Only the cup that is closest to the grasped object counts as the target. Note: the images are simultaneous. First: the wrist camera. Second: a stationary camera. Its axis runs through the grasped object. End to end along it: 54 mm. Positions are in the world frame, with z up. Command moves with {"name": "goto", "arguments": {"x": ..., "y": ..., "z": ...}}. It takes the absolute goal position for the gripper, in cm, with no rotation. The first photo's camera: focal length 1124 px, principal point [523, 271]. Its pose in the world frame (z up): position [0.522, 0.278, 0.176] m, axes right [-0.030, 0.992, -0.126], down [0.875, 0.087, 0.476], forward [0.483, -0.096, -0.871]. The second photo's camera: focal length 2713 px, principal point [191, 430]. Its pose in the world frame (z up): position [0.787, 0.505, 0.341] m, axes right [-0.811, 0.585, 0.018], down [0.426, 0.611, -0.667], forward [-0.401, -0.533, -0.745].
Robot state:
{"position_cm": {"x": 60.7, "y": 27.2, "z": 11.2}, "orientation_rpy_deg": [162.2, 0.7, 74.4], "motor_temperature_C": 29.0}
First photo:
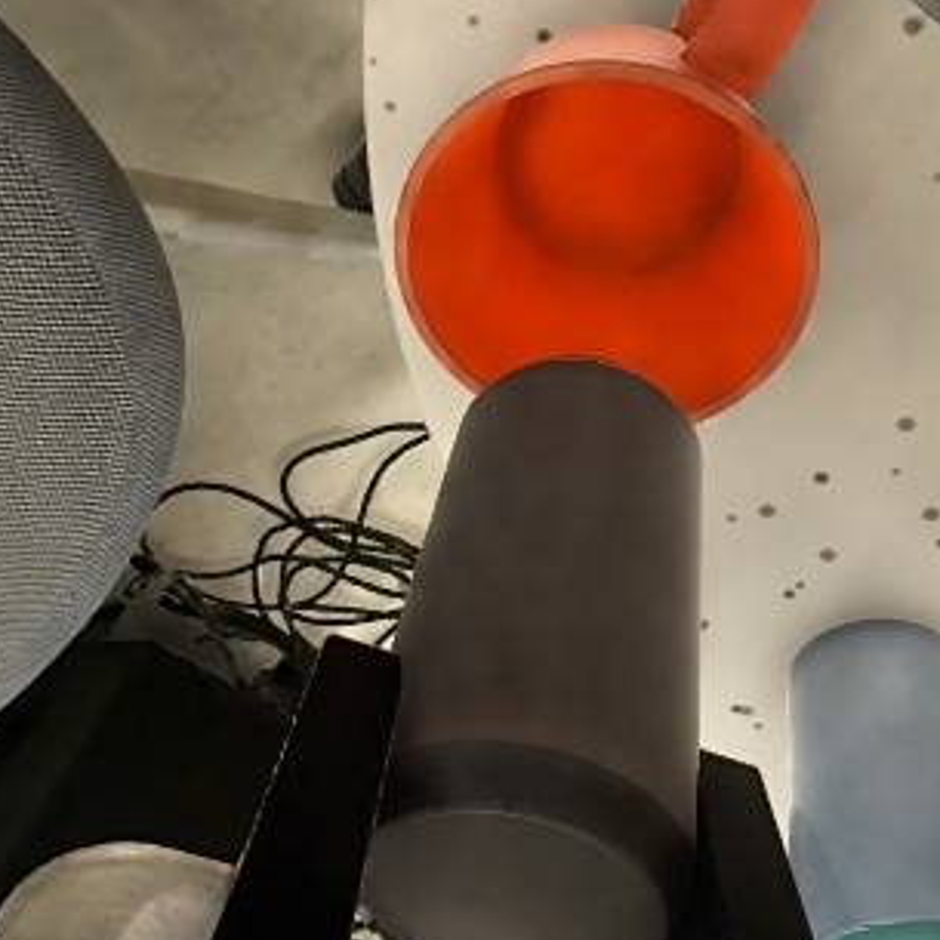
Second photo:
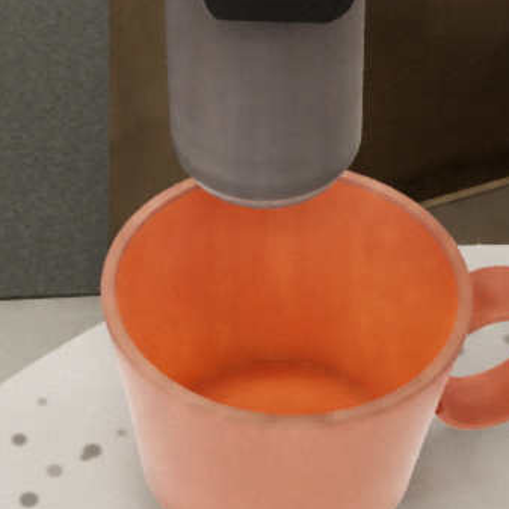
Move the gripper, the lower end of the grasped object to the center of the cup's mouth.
{"name": "goto", "arguments": {"x": 60.1, "y": 27.2, "z": 8.1}}
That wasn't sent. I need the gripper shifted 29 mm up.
{"name": "goto", "arguments": {"x": 60.7, "y": 27.2, "z": 14.1}}
